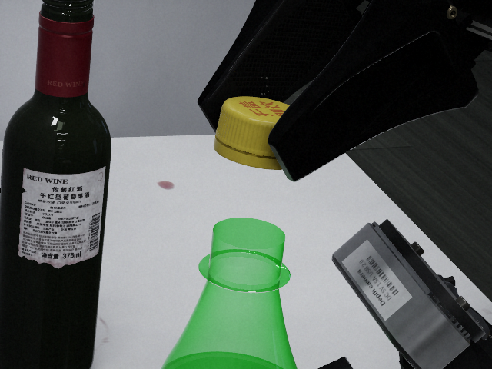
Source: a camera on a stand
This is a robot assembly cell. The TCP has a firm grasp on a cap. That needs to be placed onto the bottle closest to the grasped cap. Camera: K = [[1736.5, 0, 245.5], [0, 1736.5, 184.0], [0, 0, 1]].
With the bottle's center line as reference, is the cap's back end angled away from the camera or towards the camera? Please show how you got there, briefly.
If it were straight, the cap would be seen about 68° from end-on
It's seen about 73° from end-on
Its back end leans 73 - 68 = 5° away from the camera, so its lower end points towards the camera
Answer: Away
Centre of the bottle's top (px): (249,233)
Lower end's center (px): (256,154)
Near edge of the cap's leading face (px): (255,167)
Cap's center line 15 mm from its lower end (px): (264,113)
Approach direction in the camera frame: [-0.11, 0.91, 0.39]
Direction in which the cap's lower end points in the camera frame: [-0.18, 0.93, 0.32]
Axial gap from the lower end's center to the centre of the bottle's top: 30.2 mm
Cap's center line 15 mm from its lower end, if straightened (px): (261,114)
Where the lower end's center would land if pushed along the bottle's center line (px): (247,232)
